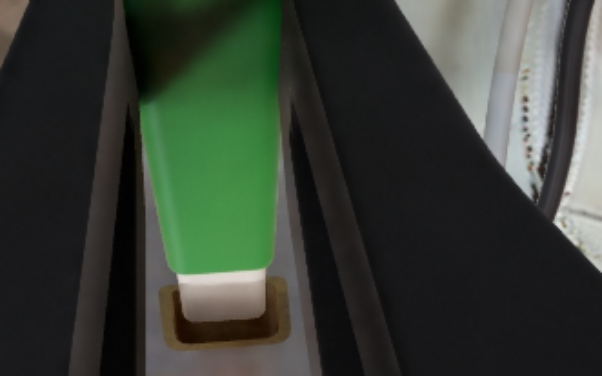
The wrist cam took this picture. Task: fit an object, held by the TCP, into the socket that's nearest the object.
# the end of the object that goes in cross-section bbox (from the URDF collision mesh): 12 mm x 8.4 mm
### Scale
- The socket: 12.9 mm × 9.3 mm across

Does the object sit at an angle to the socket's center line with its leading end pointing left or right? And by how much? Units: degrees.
0 degrees
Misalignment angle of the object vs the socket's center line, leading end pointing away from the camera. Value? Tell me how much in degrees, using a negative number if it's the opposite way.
27
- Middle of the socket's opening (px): (224, 313)
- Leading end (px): (222, 295)
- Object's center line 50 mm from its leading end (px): (207, 91)
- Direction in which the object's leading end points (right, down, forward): [0.12, 0.50, 0.86]
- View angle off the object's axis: 20 degrees
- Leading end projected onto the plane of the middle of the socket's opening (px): (224, 312)
